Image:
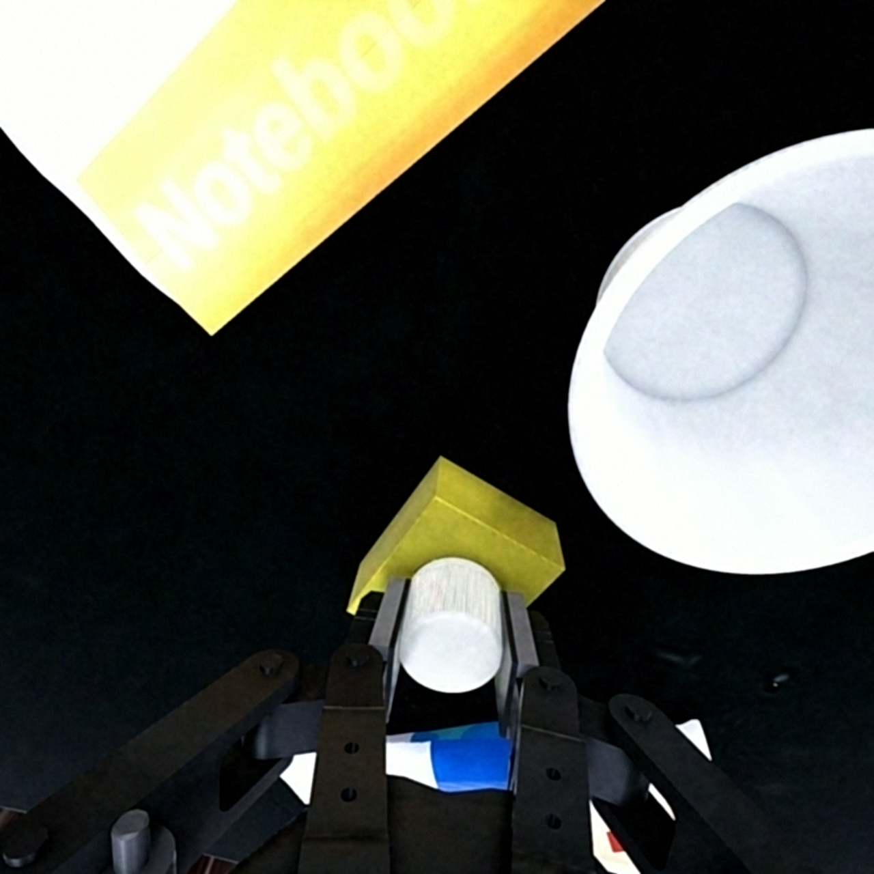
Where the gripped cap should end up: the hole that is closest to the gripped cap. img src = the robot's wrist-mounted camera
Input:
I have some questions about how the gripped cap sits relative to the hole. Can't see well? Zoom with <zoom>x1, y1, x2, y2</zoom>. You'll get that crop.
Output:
<zoom>380, 460, 580, 660</zoom>
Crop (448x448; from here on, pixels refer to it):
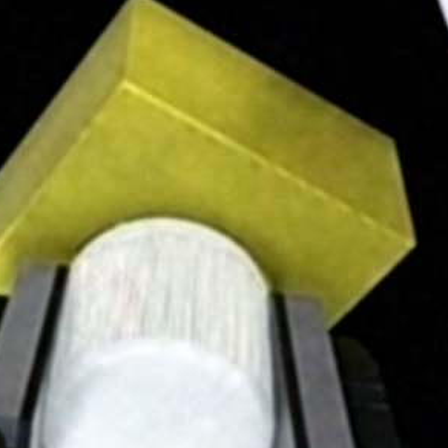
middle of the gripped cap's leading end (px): (165,303)
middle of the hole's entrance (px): (165,301)
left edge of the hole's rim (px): (58,294)
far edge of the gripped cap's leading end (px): (160,383)
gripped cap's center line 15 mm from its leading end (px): (160,378)
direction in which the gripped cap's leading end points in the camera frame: [0.07, -0.37, 0.92]
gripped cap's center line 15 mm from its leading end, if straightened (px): (160,386)
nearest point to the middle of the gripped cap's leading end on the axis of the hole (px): (164,314)
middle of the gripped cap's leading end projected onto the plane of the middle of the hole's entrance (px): (165,290)
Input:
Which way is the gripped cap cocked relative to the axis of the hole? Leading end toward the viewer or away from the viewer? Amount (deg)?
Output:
6° away
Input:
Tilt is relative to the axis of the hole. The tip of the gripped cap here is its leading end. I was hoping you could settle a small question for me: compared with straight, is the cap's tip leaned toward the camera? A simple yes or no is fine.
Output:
No
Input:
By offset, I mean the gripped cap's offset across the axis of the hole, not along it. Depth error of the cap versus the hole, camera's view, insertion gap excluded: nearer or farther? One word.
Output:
nearer
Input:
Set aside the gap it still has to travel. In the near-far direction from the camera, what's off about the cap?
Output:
It's too near the camera.
